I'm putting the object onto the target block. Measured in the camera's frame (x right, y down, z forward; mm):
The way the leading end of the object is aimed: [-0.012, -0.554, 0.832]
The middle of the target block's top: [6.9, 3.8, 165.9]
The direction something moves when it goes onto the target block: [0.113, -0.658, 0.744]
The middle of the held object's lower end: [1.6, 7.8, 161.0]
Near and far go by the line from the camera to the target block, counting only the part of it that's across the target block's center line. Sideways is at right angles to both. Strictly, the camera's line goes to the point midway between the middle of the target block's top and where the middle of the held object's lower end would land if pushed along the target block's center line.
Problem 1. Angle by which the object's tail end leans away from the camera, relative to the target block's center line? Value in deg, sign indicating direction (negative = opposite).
-8

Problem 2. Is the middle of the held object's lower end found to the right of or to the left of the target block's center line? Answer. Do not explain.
left

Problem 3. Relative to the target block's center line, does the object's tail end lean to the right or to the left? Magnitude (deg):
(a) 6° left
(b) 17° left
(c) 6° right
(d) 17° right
c
